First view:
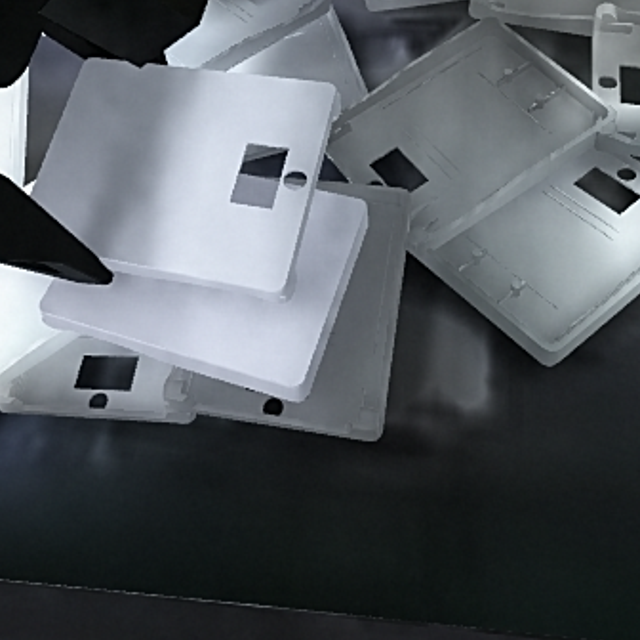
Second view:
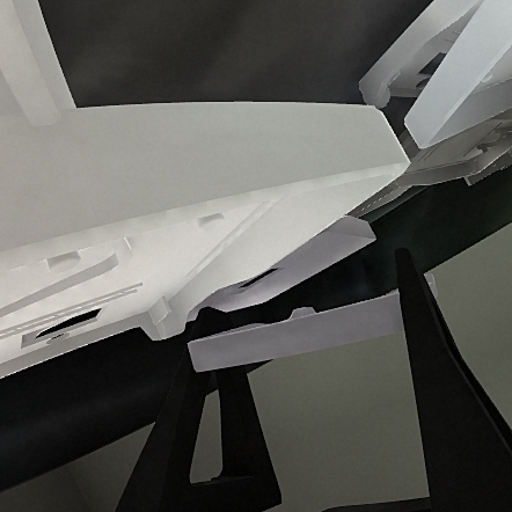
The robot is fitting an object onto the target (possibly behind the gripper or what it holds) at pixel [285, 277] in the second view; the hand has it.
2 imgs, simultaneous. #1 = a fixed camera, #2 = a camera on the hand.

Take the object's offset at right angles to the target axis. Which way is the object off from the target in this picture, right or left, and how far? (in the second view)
Right, 10 mm

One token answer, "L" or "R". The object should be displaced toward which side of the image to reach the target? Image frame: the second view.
L

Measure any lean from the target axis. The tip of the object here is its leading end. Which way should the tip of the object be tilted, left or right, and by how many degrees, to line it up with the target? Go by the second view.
Left, 13 degrees

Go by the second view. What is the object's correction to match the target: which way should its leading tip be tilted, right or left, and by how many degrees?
Left, 13 degrees

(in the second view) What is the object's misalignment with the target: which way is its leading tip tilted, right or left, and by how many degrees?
Right, 13 degrees

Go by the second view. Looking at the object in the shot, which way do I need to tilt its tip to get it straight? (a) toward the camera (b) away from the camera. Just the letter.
b

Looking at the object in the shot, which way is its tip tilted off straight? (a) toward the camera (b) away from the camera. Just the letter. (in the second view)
a

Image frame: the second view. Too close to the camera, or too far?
Too close.
